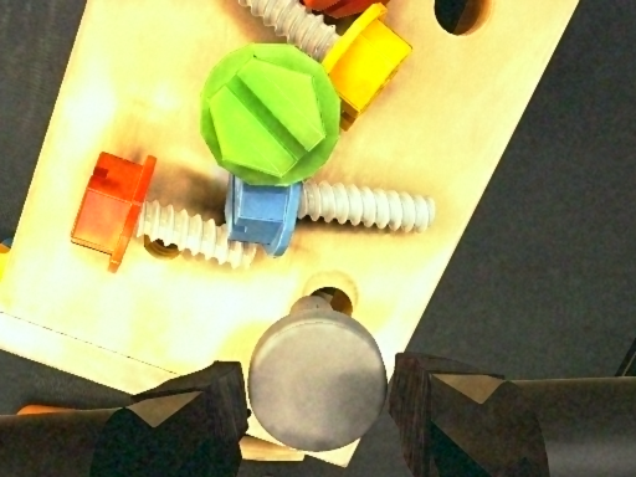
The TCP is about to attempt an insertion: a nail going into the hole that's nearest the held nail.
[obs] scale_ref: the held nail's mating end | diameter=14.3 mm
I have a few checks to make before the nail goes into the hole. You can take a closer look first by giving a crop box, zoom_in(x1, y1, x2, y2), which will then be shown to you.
zoom_in(210, 250, 390, 430)
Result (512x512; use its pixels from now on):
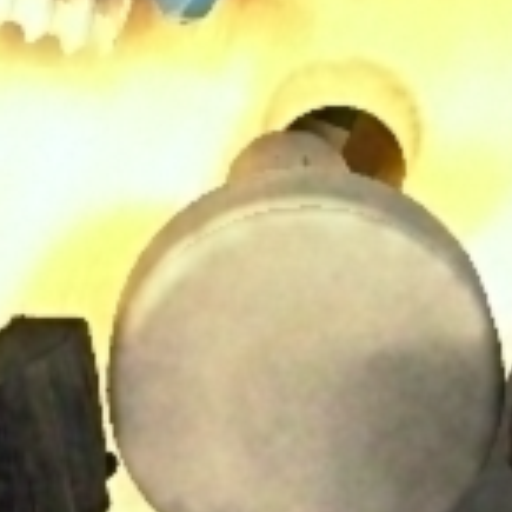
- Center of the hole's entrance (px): [336, 170]
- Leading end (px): [288, 190]
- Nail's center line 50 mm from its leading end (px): [305, 372]
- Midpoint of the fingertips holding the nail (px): [305, 378]
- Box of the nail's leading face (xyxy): [224, 128, 352, 251]
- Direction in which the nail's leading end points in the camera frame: [-0.04, -0.19, 0.98]
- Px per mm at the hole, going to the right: 9.0
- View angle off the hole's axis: 23 degrees
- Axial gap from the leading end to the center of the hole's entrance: 0.0033 m
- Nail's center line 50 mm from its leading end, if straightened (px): [303, 428]
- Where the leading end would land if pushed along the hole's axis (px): [287, 178]
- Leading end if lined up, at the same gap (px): [337, 182]
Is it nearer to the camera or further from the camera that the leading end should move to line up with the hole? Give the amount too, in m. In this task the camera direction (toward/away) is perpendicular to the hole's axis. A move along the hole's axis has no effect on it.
Nearer, 0.0004 m
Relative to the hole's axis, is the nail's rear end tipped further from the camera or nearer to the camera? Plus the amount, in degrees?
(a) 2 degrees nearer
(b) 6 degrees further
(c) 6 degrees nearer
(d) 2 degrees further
c
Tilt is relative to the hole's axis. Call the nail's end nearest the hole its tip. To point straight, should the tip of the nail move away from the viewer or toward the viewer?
toward
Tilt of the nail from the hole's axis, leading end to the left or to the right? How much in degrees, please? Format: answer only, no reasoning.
Left, 1 degree
